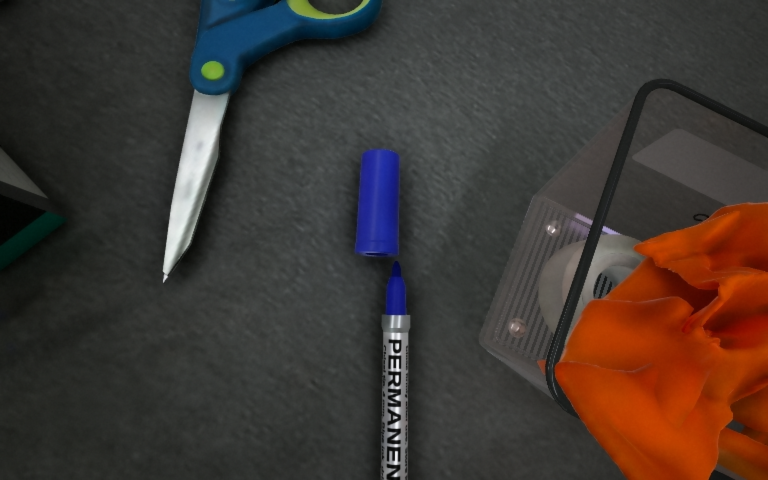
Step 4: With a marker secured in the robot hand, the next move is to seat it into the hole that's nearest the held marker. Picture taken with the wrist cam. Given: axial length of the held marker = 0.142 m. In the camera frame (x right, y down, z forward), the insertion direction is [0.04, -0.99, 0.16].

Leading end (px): [396, 261]
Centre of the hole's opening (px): [376, 254]
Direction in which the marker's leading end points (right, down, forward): [0.02, -0.98, 0.19]
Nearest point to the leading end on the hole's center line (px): [376, 260]
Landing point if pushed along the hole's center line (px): [396, 255]
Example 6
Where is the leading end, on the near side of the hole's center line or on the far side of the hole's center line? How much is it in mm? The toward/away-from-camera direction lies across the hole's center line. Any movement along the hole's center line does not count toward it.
Unclear from this view: probably between 9 mm to the near side and 5 mm to the far side. I'd look again from closer, or from another side.
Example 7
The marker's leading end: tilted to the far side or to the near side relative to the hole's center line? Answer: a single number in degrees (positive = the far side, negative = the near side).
1.2
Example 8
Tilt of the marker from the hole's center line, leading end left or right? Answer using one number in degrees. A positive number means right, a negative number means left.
-1.3
